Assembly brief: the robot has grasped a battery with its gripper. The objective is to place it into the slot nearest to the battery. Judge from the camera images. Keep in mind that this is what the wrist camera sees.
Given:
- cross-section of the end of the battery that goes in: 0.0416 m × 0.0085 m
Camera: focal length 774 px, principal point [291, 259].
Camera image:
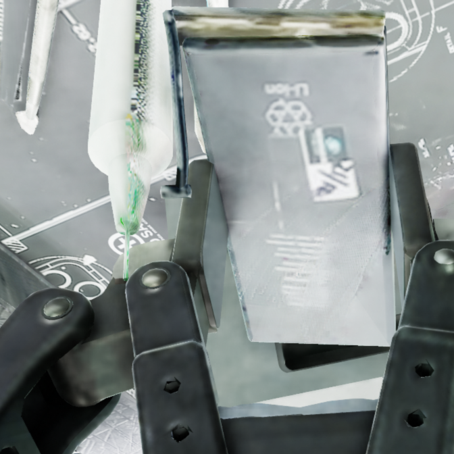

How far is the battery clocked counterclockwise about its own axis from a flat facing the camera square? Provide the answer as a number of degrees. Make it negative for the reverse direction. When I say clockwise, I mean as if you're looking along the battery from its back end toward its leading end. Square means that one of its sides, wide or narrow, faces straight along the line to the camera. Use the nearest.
-10

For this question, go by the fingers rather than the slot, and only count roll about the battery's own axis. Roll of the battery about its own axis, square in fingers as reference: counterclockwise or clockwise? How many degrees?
clockwise, 6°

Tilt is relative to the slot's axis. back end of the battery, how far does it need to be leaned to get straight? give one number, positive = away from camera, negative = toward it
-8°

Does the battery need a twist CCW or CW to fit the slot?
It needs a 16° twist CCW.

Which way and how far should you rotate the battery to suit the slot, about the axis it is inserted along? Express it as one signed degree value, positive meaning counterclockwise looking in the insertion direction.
+16°

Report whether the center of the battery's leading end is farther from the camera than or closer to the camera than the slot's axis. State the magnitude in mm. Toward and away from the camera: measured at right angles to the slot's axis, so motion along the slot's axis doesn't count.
closer, 10.7 mm

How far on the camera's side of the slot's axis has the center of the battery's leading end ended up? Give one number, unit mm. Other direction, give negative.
+10.7
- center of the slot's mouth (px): [353, 341]
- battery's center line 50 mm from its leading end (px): [305, 201]
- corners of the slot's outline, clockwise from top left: [280, 339], [418, 311], [429, 342], [286, 371]
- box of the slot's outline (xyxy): [280, 311, 429, 371]
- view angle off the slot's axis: 32°
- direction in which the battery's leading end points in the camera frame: [0.10, 0.72, 0.69]
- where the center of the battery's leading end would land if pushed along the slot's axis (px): [326, 373]
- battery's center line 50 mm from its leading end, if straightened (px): [306, 221]
